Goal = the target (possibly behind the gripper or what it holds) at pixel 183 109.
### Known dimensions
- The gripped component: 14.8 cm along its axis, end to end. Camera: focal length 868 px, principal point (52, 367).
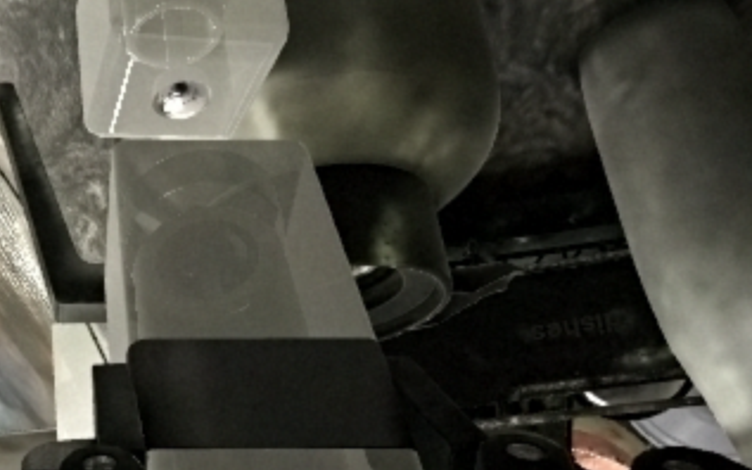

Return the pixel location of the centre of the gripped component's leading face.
(198, 217)
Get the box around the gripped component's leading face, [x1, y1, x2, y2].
[103, 137, 308, 286]
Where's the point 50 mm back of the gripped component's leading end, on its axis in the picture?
(225, 356)
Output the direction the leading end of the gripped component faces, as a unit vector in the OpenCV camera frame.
[0.00, -0.73, 0.68]
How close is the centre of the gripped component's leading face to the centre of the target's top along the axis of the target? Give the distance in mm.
34 mm
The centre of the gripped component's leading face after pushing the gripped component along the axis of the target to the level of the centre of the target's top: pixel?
(185, 108)
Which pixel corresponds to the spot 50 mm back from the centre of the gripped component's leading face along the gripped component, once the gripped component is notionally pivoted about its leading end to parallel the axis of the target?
(220, 402)
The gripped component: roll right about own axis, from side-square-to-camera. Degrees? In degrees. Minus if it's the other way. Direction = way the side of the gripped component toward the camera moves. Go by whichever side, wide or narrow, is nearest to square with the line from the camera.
15.4
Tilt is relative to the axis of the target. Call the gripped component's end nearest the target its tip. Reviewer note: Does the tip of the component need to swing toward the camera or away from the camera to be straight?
The tip needs to swing 23.5° toward the camera.
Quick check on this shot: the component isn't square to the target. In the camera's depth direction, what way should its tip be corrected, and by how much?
Toward the camera, 23.5°
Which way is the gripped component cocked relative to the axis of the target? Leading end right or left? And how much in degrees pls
left, 2.4 degrees
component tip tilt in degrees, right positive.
-2.4
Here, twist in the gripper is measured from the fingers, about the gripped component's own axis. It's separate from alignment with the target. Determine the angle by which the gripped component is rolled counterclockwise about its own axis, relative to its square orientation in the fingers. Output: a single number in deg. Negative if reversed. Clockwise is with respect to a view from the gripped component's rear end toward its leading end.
-2.5
